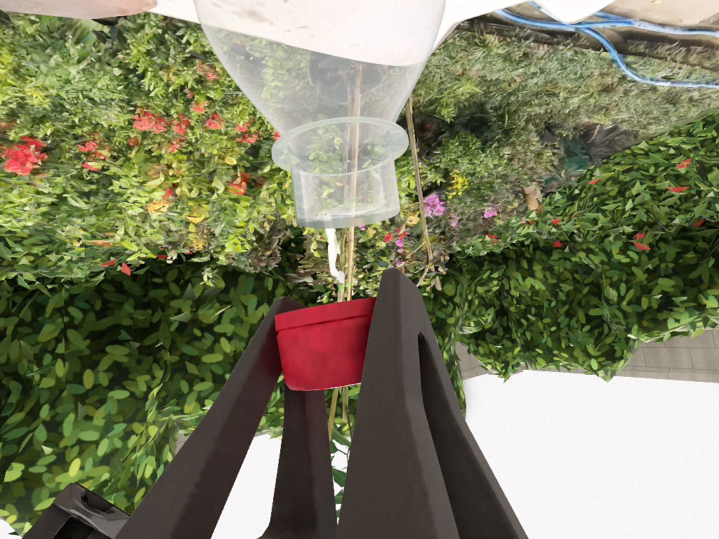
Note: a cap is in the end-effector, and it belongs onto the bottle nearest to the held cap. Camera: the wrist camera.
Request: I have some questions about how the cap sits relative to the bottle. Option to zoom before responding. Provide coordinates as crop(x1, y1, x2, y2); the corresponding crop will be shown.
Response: crop(130, 90, 440, 400)
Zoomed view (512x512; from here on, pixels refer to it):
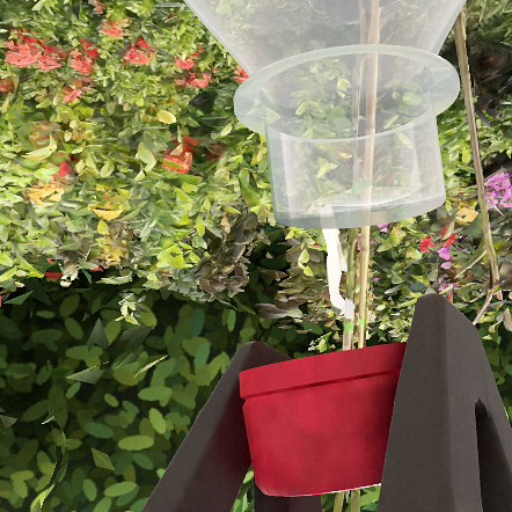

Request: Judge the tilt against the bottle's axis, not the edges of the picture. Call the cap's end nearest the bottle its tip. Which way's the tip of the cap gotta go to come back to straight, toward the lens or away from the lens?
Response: Toward

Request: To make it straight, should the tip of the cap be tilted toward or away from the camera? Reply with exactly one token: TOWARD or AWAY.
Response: TOWARD
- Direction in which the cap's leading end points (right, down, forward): [-0.17, -0.98, 0.13]

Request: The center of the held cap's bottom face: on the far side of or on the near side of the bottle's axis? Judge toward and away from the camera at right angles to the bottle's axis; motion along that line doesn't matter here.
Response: Far side

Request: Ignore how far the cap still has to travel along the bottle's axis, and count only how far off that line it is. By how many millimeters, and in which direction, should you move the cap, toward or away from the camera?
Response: 8.2 mm toward the camera
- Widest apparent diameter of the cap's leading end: 210 px
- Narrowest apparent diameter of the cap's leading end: 11 px
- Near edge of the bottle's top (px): (360, 187)

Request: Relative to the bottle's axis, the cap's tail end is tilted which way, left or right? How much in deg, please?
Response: Right, 3°

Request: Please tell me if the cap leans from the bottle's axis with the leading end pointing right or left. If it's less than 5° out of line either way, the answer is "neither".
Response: neither
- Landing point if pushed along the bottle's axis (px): (328, 225)
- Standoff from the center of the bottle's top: 20.7 mm
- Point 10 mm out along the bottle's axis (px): (368, 278)
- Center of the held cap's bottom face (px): (343, 357)

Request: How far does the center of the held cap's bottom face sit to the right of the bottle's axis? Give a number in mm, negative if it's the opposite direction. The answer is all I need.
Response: -5.1

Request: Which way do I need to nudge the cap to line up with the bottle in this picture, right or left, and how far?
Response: Right, 5.1 mm
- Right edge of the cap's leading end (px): (444, 340)
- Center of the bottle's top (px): (360, 209)
